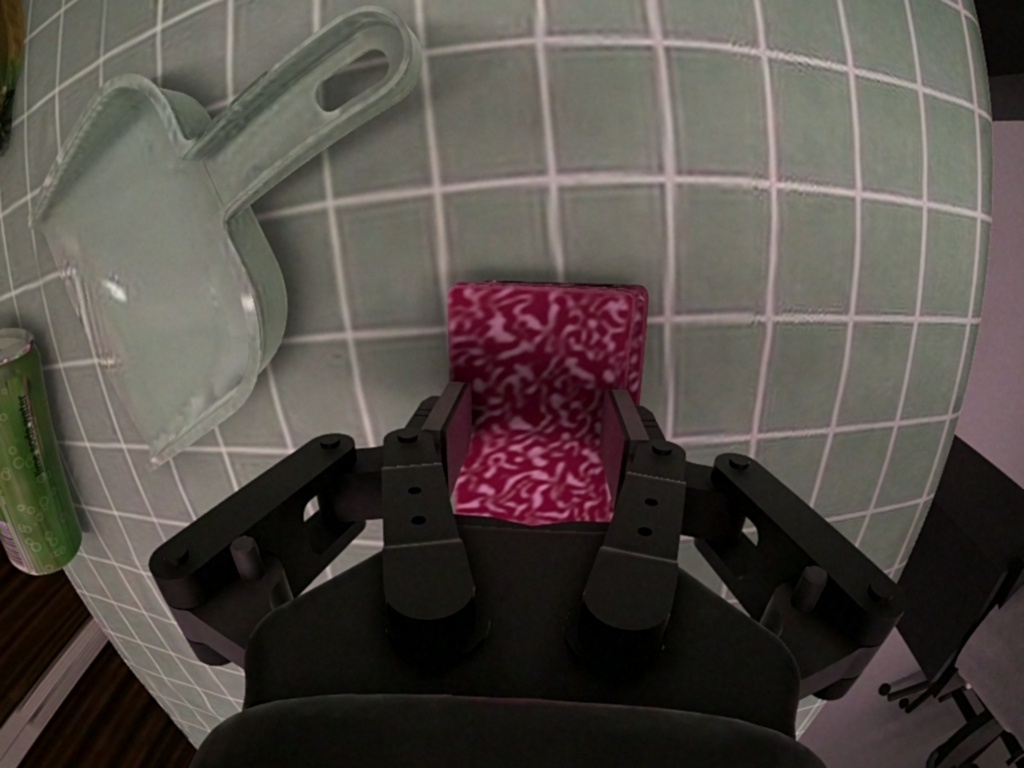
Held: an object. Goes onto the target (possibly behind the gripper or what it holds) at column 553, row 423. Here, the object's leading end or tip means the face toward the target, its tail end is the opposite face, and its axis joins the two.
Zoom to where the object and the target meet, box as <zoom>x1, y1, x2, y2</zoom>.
<zoom>310, 200, 760, 650</zoom>
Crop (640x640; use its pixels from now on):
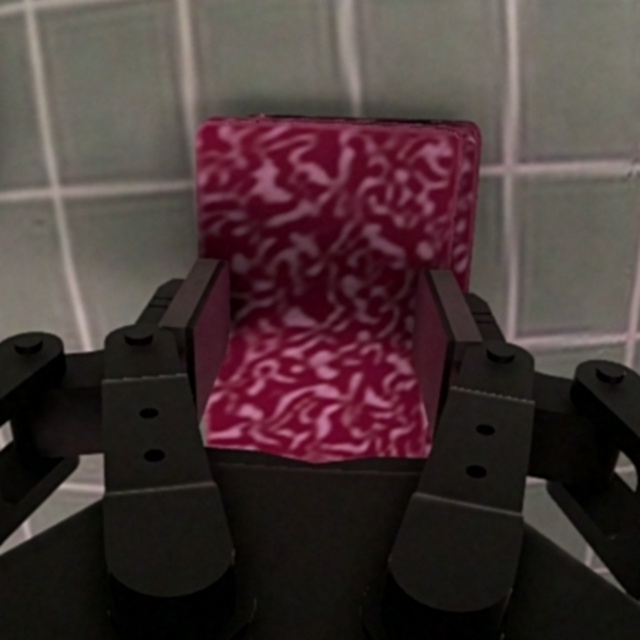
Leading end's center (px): (323, 307)
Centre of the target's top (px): (346, 317)
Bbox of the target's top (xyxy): [221, 129, 482, 465]
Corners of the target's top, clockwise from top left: (221, 129), (482, 136), (444, 465), (233, 460)
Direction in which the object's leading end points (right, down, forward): [0.06, -0.39, 0.92]
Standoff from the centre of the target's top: 1 mm
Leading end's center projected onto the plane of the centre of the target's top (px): (323, 304)
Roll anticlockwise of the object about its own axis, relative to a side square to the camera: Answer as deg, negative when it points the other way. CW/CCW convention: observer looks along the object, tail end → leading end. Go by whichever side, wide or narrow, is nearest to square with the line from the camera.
-1
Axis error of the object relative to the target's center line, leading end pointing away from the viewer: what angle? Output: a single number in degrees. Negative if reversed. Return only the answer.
-1
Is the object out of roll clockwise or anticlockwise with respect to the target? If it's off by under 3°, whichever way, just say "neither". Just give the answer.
neither
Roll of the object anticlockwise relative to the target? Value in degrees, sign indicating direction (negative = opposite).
-1
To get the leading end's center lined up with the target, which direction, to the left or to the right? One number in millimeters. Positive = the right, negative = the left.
5
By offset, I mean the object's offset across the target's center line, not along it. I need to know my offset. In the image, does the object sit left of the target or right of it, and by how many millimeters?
Left of it, 5 mm
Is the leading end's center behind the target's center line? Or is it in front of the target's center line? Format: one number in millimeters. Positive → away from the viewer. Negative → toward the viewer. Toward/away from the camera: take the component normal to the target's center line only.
-3
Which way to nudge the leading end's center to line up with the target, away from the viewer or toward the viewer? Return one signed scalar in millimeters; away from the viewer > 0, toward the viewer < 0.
3
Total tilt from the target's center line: 1°
